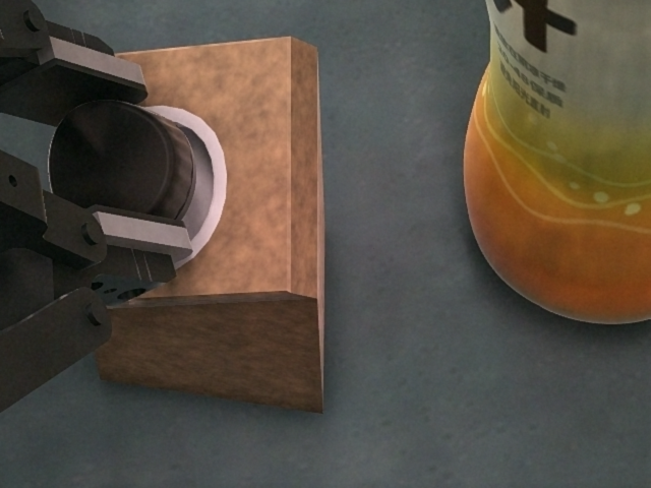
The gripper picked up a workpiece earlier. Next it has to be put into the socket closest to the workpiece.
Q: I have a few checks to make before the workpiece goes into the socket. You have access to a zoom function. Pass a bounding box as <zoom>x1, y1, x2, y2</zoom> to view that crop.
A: <zoom>0, 50, 290, 340</zoom>
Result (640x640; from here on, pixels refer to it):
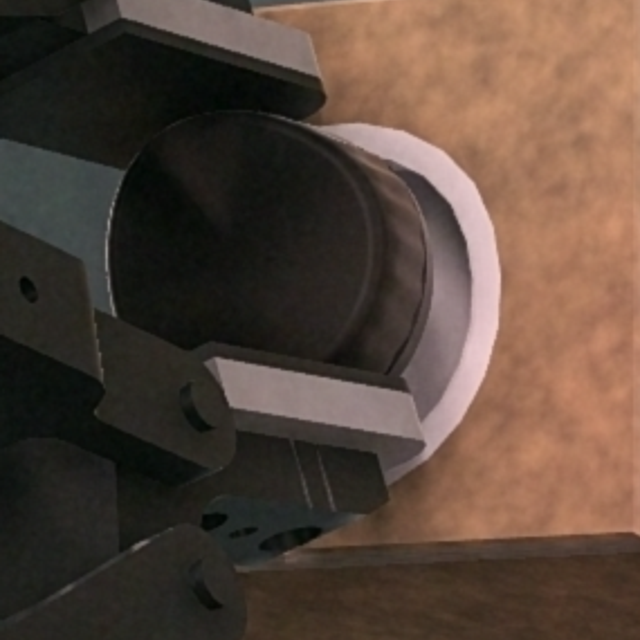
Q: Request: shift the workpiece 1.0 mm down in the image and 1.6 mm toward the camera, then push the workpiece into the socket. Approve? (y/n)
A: No. Swing the workpiece's back end 6° down in the image and 9° away from the camera, pivoting on its leading end. Then make that move, and push it straight in.
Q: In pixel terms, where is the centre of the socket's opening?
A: [330, 307]
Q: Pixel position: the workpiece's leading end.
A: [290, 287]
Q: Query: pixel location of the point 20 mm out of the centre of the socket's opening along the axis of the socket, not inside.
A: [231, 281]
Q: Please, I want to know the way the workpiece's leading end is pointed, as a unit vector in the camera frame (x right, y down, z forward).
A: [0.25, 0.18, 0.95]
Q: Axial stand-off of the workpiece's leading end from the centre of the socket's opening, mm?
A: 6.1 mm
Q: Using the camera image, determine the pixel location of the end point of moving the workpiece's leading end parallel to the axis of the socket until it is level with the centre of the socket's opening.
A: [319, 295]
